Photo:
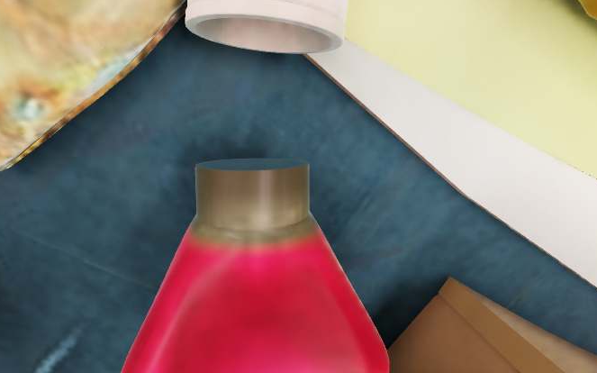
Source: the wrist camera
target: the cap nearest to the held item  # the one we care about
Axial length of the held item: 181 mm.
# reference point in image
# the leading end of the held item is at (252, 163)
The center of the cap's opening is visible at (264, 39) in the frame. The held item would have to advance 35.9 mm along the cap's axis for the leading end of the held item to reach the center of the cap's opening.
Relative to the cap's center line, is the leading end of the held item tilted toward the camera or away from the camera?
Away

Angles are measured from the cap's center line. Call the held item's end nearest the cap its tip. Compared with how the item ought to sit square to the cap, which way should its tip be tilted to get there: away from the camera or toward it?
Toward it

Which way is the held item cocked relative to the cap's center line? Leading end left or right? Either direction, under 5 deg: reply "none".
Left

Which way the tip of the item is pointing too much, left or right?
It points too much to the left.

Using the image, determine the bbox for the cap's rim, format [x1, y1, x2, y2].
[195, 17, 333, 52]

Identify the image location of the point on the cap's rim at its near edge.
(266, 19)

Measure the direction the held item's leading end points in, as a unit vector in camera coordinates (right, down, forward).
[-0.01, -1.00, -0.08]

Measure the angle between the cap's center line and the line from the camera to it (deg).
79 deg

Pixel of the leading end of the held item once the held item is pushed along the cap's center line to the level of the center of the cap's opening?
(264, 39)
